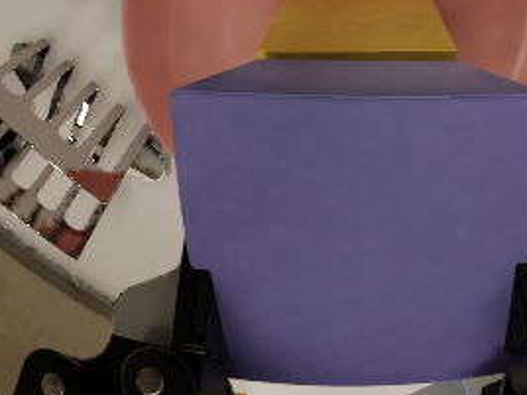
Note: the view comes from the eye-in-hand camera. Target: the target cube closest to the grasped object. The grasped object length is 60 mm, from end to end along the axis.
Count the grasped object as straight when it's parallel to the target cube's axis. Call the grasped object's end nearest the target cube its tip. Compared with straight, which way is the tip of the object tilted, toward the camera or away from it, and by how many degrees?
Away from the camera, 21°

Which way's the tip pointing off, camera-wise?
Away from the camera.
